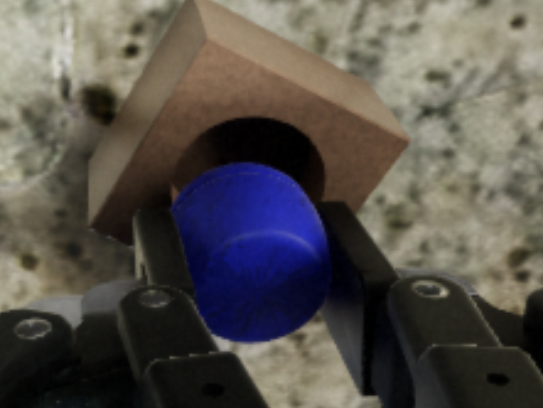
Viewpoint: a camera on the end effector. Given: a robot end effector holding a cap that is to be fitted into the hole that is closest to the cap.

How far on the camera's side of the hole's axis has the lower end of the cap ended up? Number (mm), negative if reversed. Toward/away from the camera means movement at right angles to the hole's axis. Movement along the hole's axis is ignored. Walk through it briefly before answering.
Leading end at (237, 221), hole at (248, 186)
Gap along the axis ≈ 2.7 mm
Pushed straight in, it lands at (235, 214)
Its miss has a component of 23.4 px away from the camera
Scale that way ≈ 4.06 px/mm
Offset = 23.4 / 4.06 = 5.8 mm
Answer: -5.8

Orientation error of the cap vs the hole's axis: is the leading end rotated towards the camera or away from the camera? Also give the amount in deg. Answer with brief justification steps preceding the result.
If it were straight, the cap would be seen about 34° from end-on
It's seen about 35° from end-on
Its tail end leans 35 - 34 = 1° away from the camera, so its leading end points towards the camera
Answer: towards, 1°
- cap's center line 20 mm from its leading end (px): (254, 280)
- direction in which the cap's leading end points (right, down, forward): [-0.02, -0.43, 0.90]
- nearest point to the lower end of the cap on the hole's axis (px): (250, 193)
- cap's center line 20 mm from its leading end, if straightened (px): (253, 279)
